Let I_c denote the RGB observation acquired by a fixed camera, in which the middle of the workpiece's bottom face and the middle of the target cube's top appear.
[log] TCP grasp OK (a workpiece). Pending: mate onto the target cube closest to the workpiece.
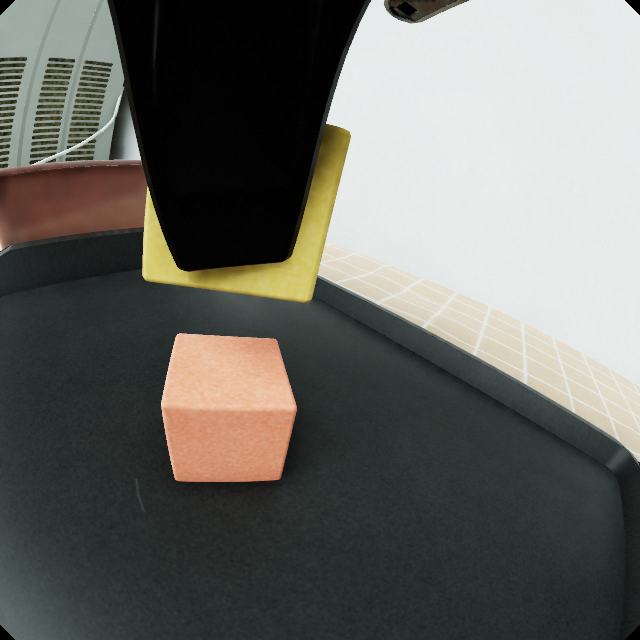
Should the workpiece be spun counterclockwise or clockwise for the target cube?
Counterclockwise
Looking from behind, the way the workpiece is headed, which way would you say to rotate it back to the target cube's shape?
Counterclockwise.
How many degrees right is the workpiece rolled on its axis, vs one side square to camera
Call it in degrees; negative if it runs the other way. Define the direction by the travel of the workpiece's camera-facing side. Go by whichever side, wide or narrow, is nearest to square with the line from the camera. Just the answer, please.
-4
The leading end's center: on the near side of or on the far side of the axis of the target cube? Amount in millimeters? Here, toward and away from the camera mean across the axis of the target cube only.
0 mm
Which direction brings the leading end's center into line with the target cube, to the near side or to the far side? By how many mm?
0 mm
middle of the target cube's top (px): (228, 365)
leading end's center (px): (233, 267)
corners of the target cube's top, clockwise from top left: (176, 331), (277, 336), (298, 407), (159, 404)
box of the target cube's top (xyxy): [159, 331, 298, 407]
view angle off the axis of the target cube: 53 degrees
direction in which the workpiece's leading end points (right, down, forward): [-0.22, 0.88, 0.42]
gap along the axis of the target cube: 29 mm
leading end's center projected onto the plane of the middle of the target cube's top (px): (225, 364)
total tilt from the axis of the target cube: 1 degree
